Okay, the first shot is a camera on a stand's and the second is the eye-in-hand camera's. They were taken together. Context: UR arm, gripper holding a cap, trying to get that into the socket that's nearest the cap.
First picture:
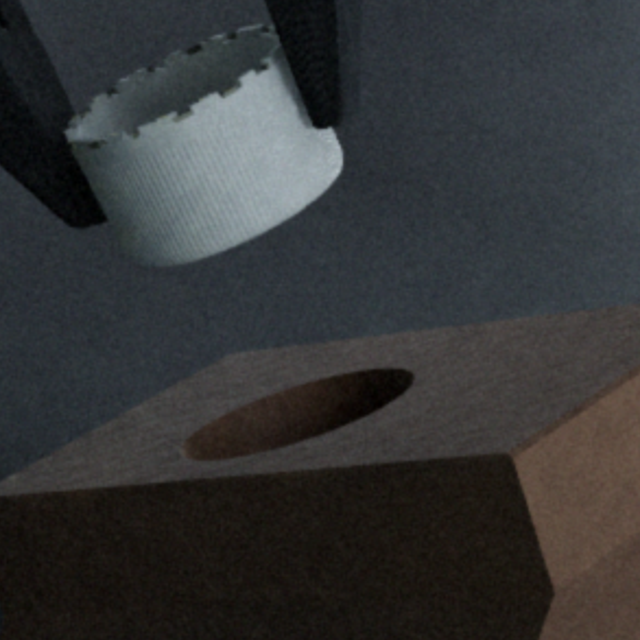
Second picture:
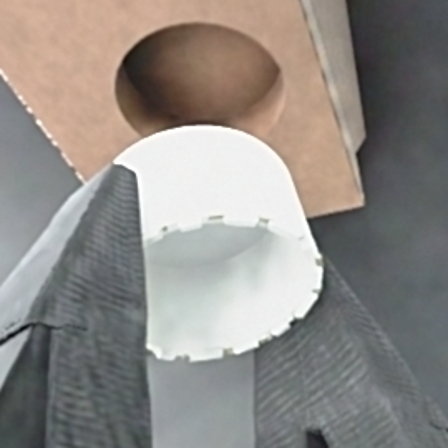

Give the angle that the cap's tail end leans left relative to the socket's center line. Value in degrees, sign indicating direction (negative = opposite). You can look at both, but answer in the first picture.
8

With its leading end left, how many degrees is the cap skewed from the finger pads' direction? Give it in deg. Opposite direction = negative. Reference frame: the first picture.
0

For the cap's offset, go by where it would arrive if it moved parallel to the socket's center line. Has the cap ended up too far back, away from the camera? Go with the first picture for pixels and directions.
No

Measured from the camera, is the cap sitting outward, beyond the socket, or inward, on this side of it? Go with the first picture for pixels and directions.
Inward

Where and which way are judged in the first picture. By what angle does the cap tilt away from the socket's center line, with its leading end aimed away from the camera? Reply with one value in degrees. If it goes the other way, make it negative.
7
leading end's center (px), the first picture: (238, 211)
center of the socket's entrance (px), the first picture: (297, 413)
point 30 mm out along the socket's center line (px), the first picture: (224, 190)
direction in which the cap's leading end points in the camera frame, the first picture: [0.40, 0.85, 0.34]
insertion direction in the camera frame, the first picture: [0.29, 0.93, 0.21]
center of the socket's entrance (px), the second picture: (200, 95)
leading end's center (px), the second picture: (193, 199)
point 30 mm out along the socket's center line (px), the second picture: (193, 222)
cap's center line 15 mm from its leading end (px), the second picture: (207, 277)
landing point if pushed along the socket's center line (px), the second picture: (199, 87)
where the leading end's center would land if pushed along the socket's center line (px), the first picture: (304, 413)

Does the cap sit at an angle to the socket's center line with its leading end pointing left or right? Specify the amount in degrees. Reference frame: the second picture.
left, 10°

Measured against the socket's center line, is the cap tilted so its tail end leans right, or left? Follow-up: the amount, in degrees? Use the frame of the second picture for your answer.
right, 10°
